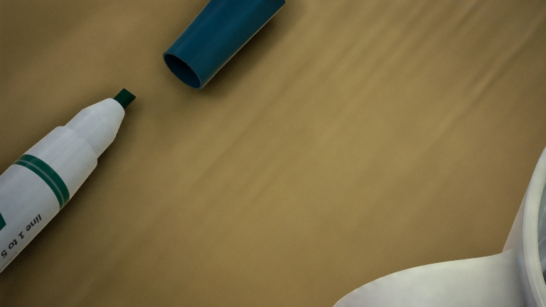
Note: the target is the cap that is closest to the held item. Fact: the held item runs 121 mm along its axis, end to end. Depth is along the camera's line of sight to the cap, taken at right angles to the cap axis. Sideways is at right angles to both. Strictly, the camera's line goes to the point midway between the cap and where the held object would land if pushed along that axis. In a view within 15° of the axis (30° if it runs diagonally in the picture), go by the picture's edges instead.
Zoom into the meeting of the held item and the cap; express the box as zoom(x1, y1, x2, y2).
zoom(60, 0, 230, 170)
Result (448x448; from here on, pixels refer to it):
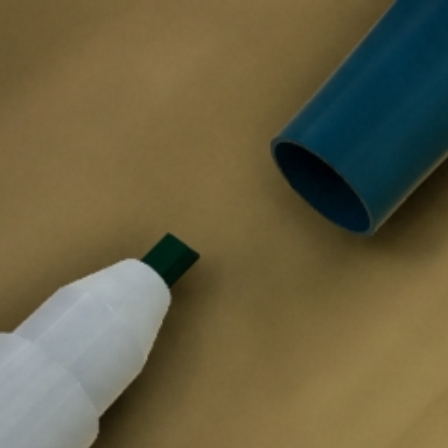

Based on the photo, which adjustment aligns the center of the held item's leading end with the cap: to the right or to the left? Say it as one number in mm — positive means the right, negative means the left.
6.1

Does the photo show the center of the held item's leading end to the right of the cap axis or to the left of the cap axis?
left

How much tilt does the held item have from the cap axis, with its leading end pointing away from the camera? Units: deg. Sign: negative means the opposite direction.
9

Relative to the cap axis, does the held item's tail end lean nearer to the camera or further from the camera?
nearer

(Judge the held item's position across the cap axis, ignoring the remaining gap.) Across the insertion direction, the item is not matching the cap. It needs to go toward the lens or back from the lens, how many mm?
Toward the lens, 7.9 mm.

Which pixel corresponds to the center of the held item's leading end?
x=192, y=240

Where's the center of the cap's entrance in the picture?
x=322, y=187

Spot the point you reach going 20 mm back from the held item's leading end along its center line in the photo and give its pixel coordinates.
x=70, y=363

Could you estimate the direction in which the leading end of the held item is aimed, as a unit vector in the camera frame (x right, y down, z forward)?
[0.60, -0.65, 0.47]

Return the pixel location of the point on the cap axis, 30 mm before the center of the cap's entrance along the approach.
x=134, y=389

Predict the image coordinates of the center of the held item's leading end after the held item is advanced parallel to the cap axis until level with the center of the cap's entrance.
x=262, y=165

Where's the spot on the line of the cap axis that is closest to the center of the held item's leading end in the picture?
x=251, y=263

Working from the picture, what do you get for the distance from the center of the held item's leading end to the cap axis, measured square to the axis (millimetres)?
10.0
